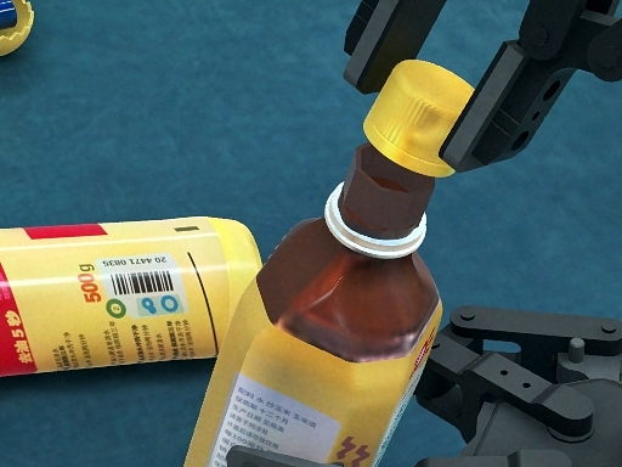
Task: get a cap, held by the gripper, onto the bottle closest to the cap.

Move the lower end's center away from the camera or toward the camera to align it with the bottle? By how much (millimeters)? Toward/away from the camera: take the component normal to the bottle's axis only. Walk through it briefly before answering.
Lower end at (408, 144), bottle at (396, 166)
Gap along the axis ≈ 6.7 mm
Pushed straight on, it lands at (401, 162)
Its miss has a component of 5.2 px away from the camera
Scale that way ≈ 2.23 px/mm
Offset = 5.2 / 2.23 = 2.3 mm
Answer: Toward, 2.3 mm
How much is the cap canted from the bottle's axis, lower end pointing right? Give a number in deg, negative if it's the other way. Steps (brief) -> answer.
Lower end at (408, 144)
10 mm back along its center line: (424, 115)
If it were straight, that would be at (418, 117)
The difference has a component of 4.6 px right
At about 3.68 px/mm, that's 4.6 / 3.68 = 1.2 mm
Its back end leans asin(1.2 / 10) = 7° that way, so its lower end points left
Answer: -7
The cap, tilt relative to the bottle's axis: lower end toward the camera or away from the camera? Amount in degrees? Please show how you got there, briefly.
Lower end at (408, 144)
10 mm back along its center line: (424, 115)
If it were straight, that would be at (418, 117)
The difference has a component of 5.2 px away from the camera
At about 2.19 px/mm, that's 5.2 / 2.19 = 2.4 mm
Its back end leans asin(2.4 / 10) = 14° that way, so its lower end points toward the camera
Answer: Toward, 14°
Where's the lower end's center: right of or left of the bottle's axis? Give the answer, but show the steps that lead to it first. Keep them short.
Lower end at (408, 144), bottle at (396, 166)
Gap along the axis ≈ 6.7 mm
Pushed straight on, it lands at (401, 162)
Its miss has a component of 3.2 px right
Scale that way ≈ 3.59 px/mm
Offset = 3.2 / 3.59 = 0.9 mm
Answer: Right
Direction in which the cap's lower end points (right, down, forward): [-0.42, 0.77, 0.48]
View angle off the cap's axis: 67°
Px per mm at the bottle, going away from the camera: 2.2
